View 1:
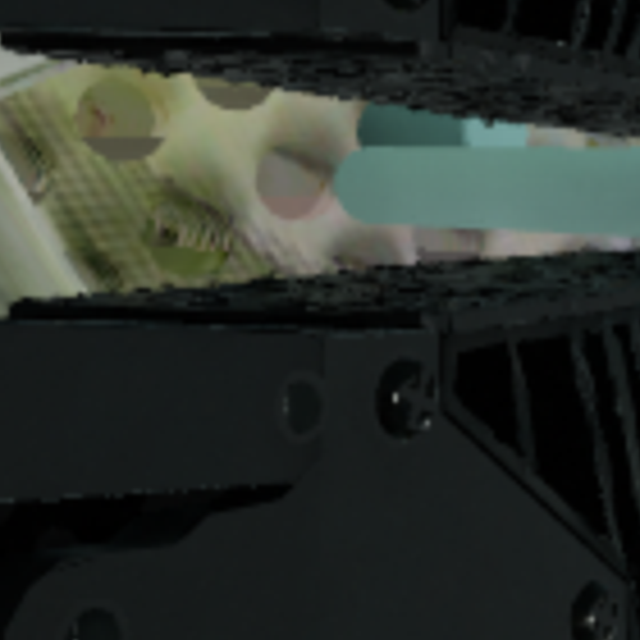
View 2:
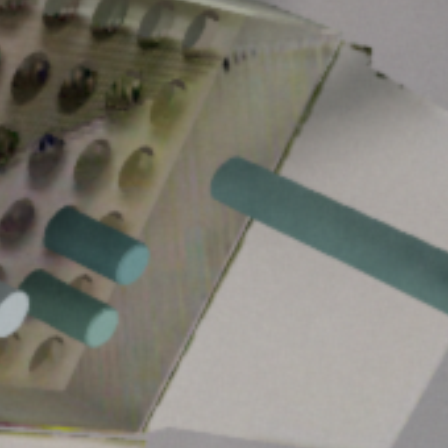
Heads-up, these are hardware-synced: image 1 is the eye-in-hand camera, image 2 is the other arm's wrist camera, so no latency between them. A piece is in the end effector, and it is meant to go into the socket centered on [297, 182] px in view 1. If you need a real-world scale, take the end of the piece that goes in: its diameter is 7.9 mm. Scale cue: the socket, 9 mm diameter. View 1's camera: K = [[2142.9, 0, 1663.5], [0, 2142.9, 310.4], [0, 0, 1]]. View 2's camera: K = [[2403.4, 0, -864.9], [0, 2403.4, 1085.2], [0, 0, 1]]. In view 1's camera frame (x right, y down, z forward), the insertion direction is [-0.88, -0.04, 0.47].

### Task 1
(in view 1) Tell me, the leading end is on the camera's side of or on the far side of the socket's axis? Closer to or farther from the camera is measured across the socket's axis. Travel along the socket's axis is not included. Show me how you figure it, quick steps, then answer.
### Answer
View 1: leading end at (370, 185), socket at (297, 182)
View 2: leading end at (225, 177), socket at (91, 162)
Let g be the gap along the axis, d the offset away from view 1's camera, and s the offset downward in view 1
s ≈ 0.1 mm
In view 1 it looks 6.3 mm out along the axis: 0.49 g + 0.87 d = 6.3
In view 2 it looks 22.1 mm out along the axis: 0.8 g - 0.2 d - 0.56 s = 22.1
Solving: g = 25.9 mm, d = -7.3 mm
Final answer: Camera's side
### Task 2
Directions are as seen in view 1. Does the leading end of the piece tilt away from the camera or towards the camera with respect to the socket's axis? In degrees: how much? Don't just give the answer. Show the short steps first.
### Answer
Leading end at (370, 185)
30 mm back along its center line: (563, 190)
If it were straight, that would be at (558, 190)
The difference has a component of 4.7 px away from the camera
At about 9.67 px/mm, that's 4.7 / 9.67 = 0.5 mm
Its rear end leans asin(0.5 / 30) = 1° that way, so its leading end points towards the camera
Final answer: 1° towards
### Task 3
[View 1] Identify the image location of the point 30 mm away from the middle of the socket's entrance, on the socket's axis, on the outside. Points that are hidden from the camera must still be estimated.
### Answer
(465, 186)
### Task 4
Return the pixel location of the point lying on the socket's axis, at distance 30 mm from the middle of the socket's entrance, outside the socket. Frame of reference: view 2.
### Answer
(215, 219)
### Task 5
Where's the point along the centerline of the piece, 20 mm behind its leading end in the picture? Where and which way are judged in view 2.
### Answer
(312, 218)
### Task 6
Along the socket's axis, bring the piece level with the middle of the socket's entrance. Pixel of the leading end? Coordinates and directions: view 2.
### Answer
(119, 129)
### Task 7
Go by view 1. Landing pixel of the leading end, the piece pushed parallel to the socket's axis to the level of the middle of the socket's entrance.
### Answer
(227, 181)
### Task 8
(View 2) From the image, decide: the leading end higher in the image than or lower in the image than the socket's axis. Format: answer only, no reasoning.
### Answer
Higher
